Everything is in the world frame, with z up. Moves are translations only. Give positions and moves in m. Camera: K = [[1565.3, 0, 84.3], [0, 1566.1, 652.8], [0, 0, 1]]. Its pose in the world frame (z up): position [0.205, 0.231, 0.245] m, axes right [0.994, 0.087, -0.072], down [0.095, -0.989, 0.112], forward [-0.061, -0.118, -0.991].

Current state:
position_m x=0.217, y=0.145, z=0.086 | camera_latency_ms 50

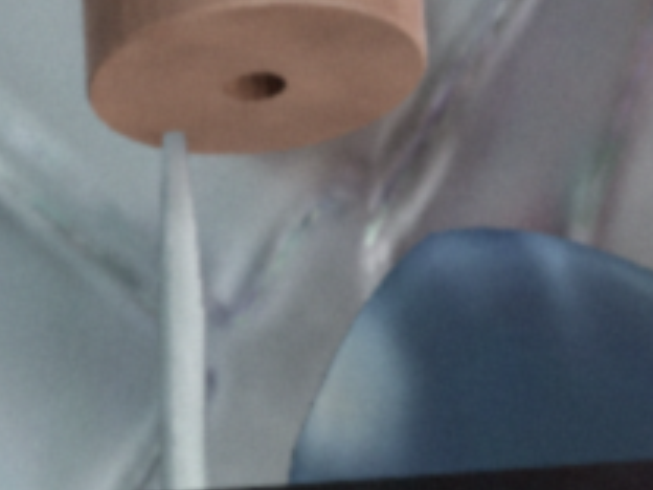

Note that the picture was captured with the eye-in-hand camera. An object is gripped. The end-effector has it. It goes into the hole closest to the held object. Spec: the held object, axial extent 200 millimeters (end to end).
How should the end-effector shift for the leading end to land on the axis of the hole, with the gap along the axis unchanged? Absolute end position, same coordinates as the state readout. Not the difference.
x=0.227, y=0.148, z=0.091
